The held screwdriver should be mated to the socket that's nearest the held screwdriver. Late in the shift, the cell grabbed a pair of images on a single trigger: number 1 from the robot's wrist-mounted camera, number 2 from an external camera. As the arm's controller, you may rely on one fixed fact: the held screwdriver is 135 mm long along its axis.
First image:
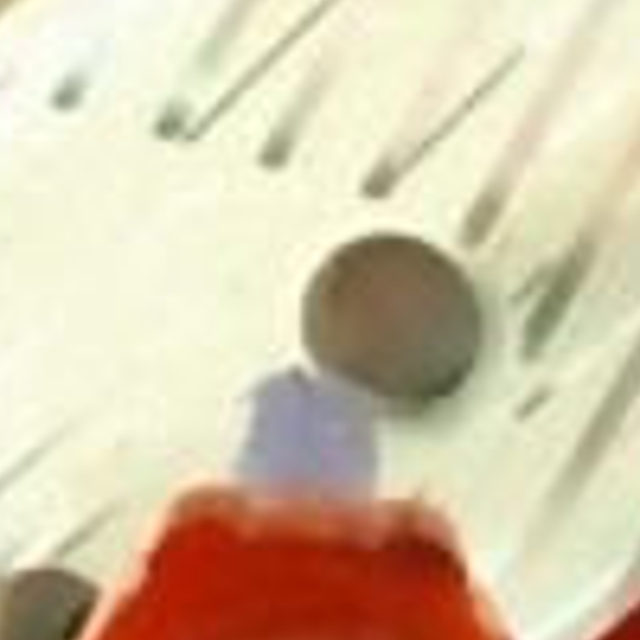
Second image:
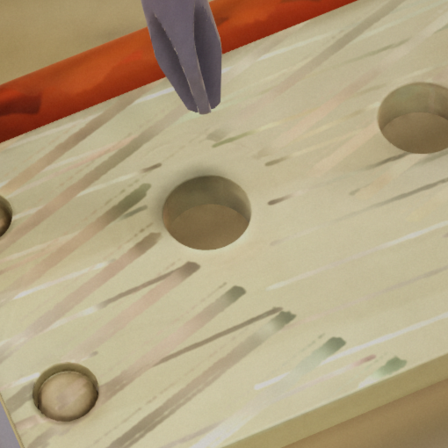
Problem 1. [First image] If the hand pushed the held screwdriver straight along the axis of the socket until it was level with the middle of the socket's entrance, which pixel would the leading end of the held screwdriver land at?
(382, 356)
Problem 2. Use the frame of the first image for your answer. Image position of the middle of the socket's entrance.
(388, 324)
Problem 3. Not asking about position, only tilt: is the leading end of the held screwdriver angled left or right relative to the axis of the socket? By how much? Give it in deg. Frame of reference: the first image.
Left, 13°
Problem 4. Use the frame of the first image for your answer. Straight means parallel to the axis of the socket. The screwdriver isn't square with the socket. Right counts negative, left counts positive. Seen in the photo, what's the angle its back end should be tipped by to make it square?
13°
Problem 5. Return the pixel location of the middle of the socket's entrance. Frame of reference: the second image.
(206, 212)
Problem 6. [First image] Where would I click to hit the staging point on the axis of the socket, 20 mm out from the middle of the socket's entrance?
(334, 349)
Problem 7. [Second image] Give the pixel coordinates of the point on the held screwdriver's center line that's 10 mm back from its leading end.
(191, 59)
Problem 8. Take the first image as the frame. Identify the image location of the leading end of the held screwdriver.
(306, 396)
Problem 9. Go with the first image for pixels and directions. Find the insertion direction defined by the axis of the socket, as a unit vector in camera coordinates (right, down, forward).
[0.26, 0.11, 0.96]
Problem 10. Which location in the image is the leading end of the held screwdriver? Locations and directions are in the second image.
(204, 106)
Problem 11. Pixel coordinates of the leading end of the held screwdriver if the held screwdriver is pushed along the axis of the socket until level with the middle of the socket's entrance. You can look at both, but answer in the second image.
(214, 200)
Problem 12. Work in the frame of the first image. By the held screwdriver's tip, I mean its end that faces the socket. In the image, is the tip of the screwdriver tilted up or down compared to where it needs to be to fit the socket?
up
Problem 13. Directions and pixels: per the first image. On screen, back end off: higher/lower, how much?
Lower, 10°
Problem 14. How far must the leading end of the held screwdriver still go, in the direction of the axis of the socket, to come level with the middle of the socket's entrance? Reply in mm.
27 mm
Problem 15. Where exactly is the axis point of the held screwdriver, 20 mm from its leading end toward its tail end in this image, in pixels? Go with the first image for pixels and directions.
(304, 485)
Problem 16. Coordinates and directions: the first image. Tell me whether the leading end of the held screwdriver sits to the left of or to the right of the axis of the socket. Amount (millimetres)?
0 mm
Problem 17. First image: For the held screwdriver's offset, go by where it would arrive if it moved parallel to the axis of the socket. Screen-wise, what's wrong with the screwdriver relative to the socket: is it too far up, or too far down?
It's too far down on the screen.
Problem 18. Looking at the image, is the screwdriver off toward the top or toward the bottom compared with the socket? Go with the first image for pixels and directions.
It's off toward the bottom of the image.
